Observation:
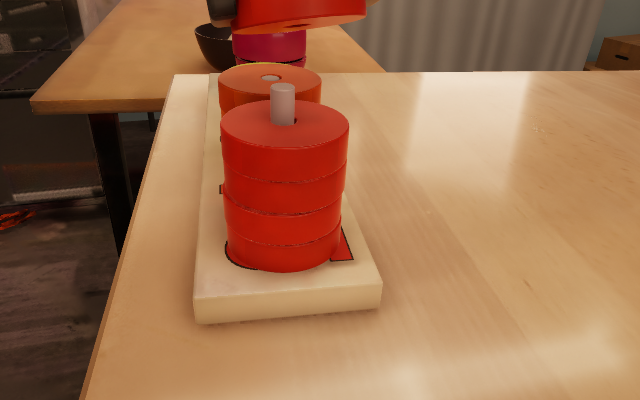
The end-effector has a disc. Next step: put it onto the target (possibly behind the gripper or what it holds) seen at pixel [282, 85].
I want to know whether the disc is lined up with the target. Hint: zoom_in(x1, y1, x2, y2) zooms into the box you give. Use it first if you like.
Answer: zoom_in(210, 0, 420, 210)
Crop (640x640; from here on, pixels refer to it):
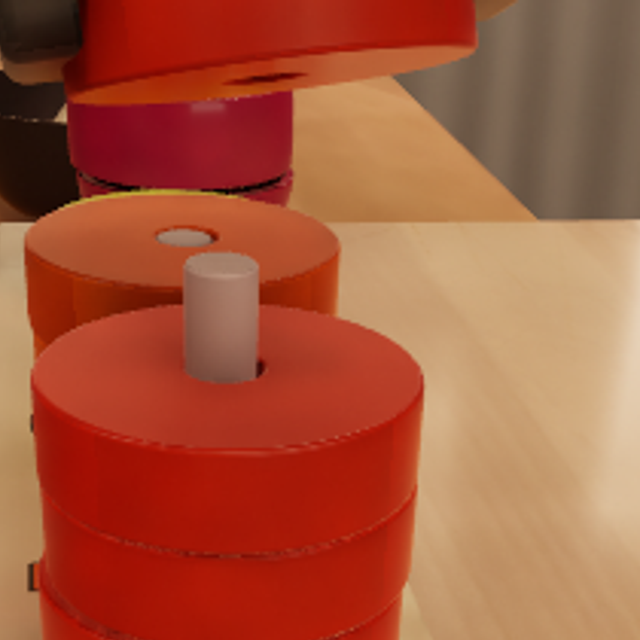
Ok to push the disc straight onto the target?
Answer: Not yet. Swing the disc's tail end 8° right and 16° toward the camera, pivoting on its bottom. Move the disc 4.5 mm left and 7.4 mm toward the camera. Then guide it straight on.
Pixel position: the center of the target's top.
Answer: [220, 261]
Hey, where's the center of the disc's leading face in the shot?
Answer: [272, 78]
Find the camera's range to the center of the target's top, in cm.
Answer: 13.7 cm
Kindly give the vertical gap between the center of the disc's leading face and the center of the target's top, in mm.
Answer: 14.6 mm
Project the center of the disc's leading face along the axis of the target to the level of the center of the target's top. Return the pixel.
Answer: [269, 238]
